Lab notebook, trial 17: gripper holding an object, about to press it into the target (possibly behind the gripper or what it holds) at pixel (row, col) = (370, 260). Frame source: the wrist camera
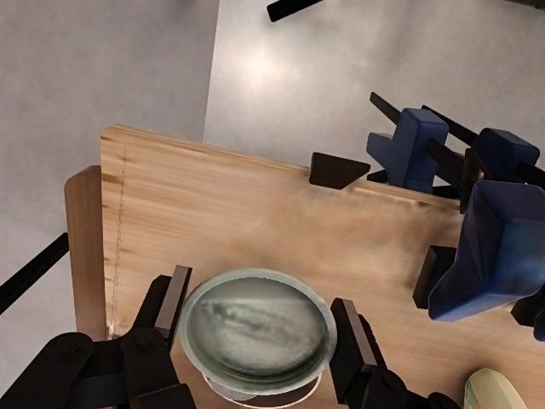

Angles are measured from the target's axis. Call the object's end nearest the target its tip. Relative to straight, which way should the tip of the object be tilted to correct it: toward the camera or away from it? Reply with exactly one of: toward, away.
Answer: toward
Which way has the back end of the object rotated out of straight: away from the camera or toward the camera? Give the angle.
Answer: Toward the camera, 3.9°
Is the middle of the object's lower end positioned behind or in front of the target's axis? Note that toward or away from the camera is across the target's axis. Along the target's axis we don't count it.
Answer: In front
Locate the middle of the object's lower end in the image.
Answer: (258, 323)
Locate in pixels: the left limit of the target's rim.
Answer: (202, 362)
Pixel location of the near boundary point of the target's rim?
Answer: (265, 327)
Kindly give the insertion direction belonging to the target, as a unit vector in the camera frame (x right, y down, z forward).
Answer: [0.07, -0.44, 0.89]
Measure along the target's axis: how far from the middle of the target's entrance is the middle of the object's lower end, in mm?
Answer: 8 mm
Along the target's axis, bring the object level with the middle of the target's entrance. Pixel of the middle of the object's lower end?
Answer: (260, 310)
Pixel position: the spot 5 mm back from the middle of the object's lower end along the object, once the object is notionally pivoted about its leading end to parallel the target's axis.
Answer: (257, 332)
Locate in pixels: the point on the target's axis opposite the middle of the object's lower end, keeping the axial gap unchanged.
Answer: (258, 385)
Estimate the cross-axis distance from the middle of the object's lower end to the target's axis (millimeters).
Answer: 40
